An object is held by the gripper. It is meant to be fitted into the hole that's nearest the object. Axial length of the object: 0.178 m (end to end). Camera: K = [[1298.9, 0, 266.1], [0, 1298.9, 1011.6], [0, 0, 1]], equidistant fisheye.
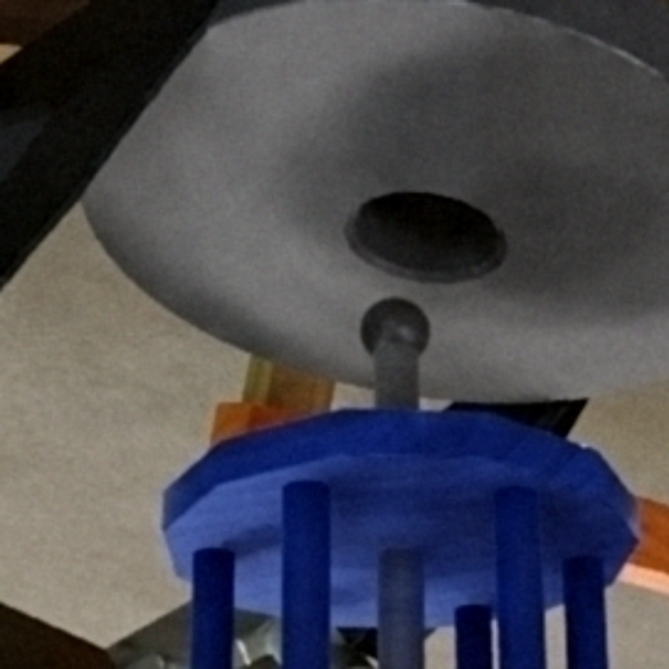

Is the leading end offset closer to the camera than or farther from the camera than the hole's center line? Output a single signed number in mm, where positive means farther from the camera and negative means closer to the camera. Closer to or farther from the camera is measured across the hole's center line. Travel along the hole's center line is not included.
+2.3
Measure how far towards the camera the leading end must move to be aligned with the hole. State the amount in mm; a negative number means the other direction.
+2.3
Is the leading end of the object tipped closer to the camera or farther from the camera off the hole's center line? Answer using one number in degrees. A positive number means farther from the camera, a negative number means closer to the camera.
0
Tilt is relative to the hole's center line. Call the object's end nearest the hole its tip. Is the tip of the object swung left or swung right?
It's swung left.
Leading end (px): [394, 302]
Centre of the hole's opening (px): [425, 239]
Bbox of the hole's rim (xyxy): [349, 195, 502, 280]
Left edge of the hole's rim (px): [349, 228]
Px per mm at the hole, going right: 8.8
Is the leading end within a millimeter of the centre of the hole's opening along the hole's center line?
No
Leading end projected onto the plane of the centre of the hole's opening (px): [402, 247]
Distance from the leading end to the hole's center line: 3.4 mm
